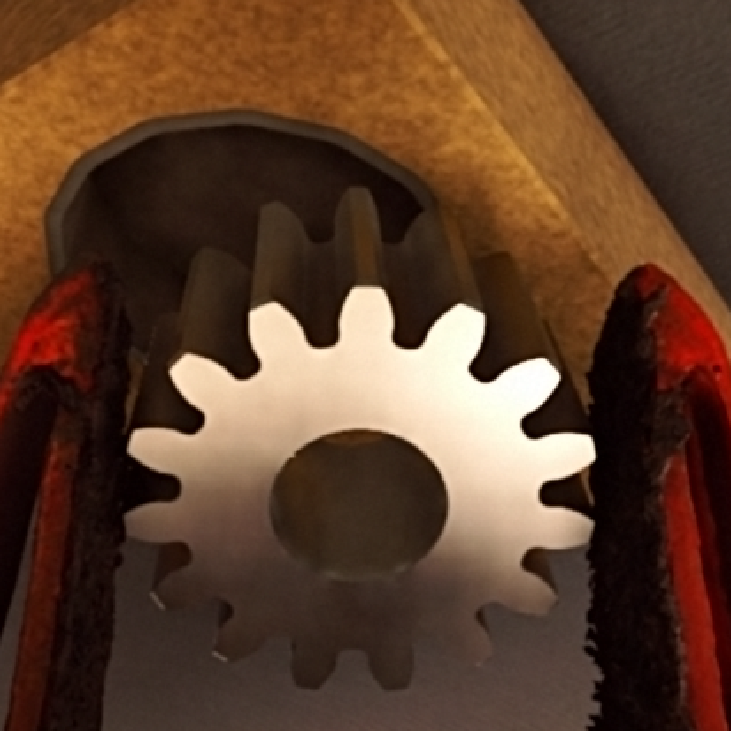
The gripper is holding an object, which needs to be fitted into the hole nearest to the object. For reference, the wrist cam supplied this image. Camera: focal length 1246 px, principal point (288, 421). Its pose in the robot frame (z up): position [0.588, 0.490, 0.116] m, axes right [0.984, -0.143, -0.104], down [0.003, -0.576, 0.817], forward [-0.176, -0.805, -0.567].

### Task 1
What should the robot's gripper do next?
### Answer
Swing the object's back end 3° left and 27° farther from the camera, pivoting on its leading end. Move the object 11.8 mm left. Then guide it straight in.
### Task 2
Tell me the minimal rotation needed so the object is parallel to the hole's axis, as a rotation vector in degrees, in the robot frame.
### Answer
[26, -8, 0]
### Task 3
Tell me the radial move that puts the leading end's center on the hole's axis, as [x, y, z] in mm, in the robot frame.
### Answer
[-11.6, 2.4, 0.0]
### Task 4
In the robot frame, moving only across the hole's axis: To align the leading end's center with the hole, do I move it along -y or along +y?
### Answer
+y
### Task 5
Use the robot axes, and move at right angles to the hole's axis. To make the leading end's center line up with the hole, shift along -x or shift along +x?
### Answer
-x
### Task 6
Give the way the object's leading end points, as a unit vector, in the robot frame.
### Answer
[-0.14, -0.44, -0.89]
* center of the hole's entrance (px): (254, 273)
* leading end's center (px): (350, 380)
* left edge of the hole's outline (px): (60, 249)
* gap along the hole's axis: 13.2 mm
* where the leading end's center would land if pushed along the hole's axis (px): (359, 286)
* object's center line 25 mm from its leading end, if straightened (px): (330, 592)
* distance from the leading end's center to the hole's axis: 11.8 mm
